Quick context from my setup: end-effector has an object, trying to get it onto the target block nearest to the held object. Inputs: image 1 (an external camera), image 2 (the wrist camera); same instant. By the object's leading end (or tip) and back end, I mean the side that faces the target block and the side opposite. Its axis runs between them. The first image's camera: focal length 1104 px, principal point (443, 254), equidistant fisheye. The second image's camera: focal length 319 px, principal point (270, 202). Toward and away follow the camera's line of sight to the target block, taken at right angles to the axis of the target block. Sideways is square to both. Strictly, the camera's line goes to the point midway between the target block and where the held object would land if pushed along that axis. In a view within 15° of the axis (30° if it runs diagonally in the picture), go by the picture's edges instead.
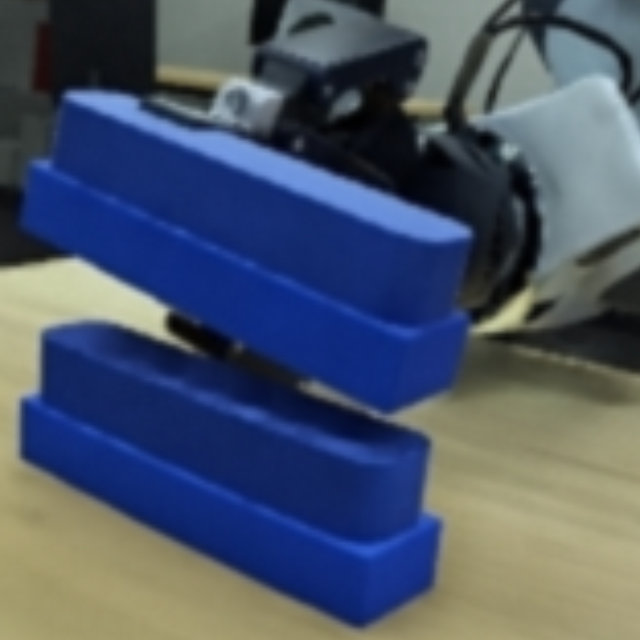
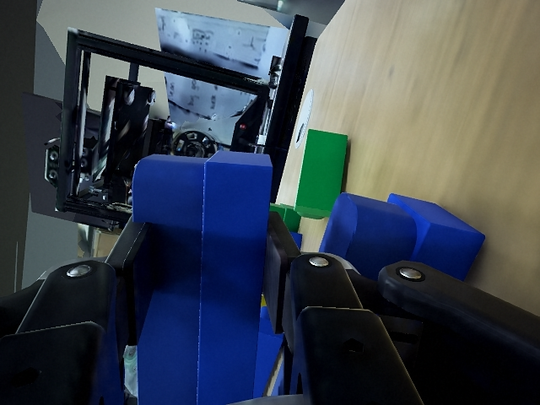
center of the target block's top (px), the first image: (215, 381)
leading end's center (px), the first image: (217, 302)
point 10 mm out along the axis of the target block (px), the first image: (218, 343)
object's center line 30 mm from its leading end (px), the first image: (240, 191)
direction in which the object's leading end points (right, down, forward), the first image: [-0.26, 0.93, 0.25]
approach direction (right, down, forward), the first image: [-0.13, 0.98, 0.18]
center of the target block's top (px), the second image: (300, 339)
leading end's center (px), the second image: (256, 327)
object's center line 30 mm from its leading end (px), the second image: (175, 323)
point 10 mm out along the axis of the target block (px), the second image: (276, 335)
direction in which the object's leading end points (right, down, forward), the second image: [1.00, 0.07, 0.06]
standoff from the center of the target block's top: 19.2 mm
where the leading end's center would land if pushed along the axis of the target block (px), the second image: (305, 336)
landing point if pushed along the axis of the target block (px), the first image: (211, 373)

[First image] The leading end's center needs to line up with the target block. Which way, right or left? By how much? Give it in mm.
right, 1.2 mm

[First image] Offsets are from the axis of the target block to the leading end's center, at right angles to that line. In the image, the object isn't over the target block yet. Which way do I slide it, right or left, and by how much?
Right, 1.2 mm

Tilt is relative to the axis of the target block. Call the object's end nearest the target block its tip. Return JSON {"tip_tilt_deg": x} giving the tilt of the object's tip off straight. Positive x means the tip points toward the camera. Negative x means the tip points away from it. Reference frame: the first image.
{"tip_tilt_deg": -5.8}

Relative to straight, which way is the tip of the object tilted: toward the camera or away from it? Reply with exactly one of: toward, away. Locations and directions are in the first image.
away

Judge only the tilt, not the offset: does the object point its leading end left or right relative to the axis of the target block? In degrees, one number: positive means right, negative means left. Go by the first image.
-6.7

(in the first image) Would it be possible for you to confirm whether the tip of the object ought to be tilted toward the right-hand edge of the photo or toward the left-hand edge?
It ought to be tilted toward the right-hand edge.

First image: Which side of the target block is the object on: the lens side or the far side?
the far side

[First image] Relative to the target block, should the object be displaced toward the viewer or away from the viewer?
Toward the viewer

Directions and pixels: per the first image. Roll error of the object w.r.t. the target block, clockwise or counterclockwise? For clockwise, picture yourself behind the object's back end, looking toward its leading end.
counterclockwise

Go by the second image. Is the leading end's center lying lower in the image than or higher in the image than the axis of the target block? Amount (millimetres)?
higher, 1.5 mm

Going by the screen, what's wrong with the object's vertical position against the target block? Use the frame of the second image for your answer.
It's high
